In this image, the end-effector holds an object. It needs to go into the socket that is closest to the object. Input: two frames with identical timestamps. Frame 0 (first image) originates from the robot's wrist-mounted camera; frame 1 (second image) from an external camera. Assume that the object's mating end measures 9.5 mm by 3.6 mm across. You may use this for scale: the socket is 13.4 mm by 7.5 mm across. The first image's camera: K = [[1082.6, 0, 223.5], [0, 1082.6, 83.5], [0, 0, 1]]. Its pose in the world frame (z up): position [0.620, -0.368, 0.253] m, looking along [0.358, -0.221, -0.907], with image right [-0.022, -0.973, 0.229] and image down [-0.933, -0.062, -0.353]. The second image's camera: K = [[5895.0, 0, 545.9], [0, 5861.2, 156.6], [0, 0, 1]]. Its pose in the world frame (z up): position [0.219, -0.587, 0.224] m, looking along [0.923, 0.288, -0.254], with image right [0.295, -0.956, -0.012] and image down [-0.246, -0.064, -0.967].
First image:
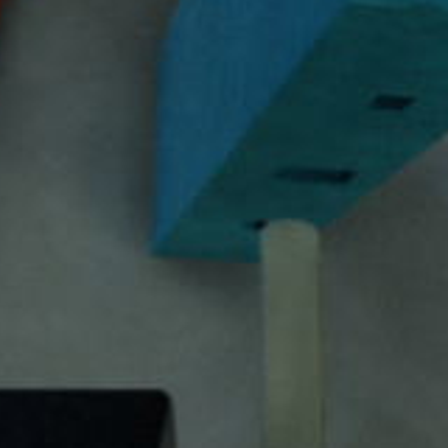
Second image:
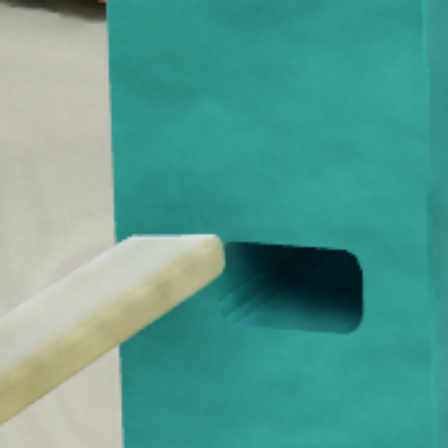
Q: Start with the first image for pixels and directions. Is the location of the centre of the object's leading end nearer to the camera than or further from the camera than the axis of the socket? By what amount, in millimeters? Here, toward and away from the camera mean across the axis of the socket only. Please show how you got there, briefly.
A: The first image: leading end at [289, 221], socket at [313, 175]
The second image: leading end at [181, 250], socket at [289, 287]
Let g be the gap along the axis, d the offset away from the first image's camera, and s the offset to the right in the first image
s ≈ -3.9 mm
In the first image it looks 7.2 mm out along the axis: 0.96 g + 0.29 d = 7.2
In the second image it looks -7.7 mm across the axis (down is positive): 0.94 d + 0.34 s = -7.7
Solving: g = 9.5 mm, d = -6.8 mm
Answer: Nearer, 6.8 mm
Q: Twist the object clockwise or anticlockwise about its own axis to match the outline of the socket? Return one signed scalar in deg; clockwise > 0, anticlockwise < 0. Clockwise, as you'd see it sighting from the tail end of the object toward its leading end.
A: 5
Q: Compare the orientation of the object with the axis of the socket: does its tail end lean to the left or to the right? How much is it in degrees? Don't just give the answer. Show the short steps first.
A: Leading end at [289, 221]
30 mm back along its center line: [292, 419]
If it were straight, that would be at [291, 419]
The difference has a component of 1.1 px to the right
At about 6.78 px/mm, that's 1.1 / 6.78 = 0.2 mm
Its tail end leans asin(0.2 / 30) = 0° that way
Answer: 0°
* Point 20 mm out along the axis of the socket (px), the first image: [315, 295]
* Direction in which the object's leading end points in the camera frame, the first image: [0.01, -0.93, 0.37]
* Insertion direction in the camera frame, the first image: [0.01, -0.93, 0.37]
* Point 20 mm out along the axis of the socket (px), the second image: [198, 351]
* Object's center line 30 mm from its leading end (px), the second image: [35, 347]
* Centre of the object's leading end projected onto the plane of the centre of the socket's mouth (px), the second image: [225, 222]
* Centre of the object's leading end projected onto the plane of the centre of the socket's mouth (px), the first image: [289, 163]
